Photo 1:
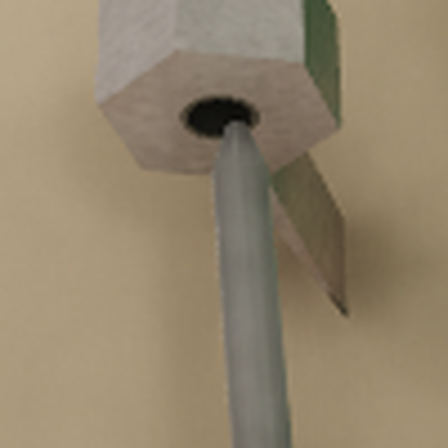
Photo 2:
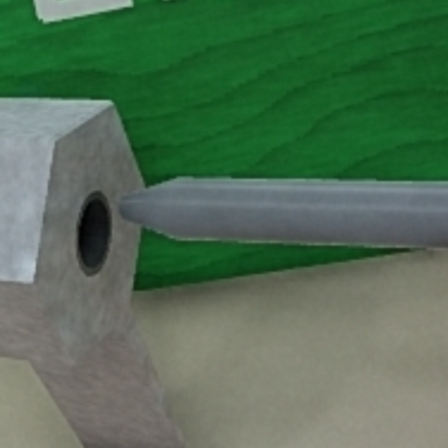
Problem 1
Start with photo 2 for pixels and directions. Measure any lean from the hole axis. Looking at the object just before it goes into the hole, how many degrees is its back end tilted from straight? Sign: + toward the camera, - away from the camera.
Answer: -3°

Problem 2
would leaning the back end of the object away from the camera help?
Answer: no

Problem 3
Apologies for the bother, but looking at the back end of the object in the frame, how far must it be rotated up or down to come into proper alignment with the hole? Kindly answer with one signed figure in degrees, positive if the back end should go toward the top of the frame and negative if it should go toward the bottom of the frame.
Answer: -2°

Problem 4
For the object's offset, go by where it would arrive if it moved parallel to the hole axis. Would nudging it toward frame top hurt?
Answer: Yes

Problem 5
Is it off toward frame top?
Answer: Yes

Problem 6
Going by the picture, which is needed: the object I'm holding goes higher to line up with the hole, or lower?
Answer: lower
